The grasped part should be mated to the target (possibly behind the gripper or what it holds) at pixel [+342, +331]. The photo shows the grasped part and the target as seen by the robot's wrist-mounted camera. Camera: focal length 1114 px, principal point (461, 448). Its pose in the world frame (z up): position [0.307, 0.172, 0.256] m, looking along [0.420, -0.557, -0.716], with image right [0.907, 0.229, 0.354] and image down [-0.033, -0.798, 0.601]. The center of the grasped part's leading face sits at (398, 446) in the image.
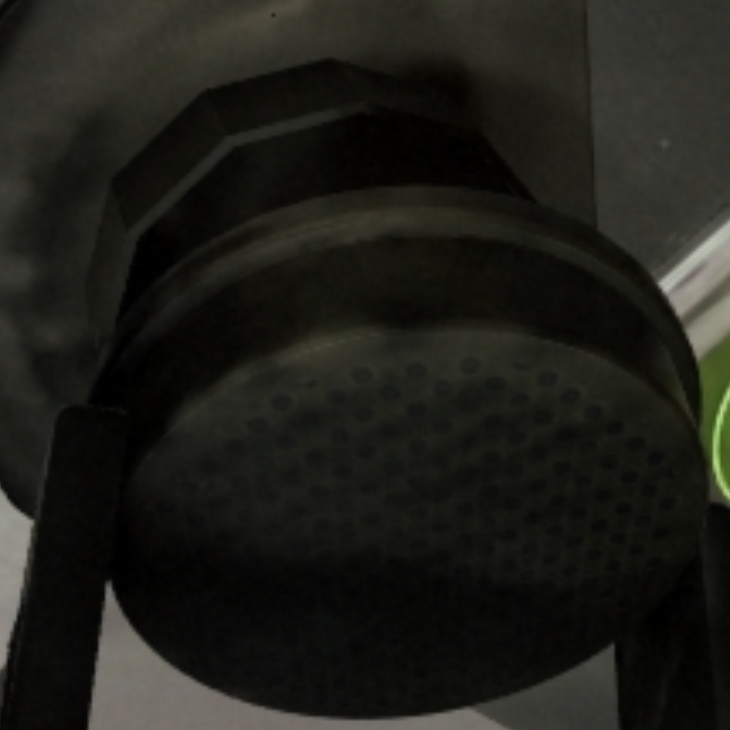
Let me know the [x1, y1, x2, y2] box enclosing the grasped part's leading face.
[83, 180, 690, 628]
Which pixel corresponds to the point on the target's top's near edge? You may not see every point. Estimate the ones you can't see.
(238, 131)
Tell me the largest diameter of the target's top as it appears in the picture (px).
471 px
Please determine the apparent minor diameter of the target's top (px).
388 px
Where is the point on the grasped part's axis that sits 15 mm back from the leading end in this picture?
(413, 538)
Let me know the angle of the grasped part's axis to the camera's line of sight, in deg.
45°
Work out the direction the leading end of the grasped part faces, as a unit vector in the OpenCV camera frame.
[-0.16, -0.70, 0.70]
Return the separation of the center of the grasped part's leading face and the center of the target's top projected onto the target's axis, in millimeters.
21 mm
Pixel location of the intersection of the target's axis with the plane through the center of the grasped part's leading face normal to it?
(391, 423)
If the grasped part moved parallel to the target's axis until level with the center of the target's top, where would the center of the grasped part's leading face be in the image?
(349, 353)
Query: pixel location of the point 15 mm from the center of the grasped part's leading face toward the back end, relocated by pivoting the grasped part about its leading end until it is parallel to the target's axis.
(439, 525)
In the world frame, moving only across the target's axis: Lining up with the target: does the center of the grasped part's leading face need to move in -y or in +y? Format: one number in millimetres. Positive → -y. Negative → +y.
-3
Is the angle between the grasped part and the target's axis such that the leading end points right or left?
right
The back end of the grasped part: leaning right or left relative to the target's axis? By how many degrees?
left, 13°
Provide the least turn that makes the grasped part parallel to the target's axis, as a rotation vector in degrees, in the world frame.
[-8, 10, 0]
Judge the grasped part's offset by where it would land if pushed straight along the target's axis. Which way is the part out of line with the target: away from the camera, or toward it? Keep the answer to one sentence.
It is out of line away from the camera.
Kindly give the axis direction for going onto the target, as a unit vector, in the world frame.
[0.00, 0.00, -1.00]
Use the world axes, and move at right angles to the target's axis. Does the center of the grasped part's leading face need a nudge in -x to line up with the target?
yes
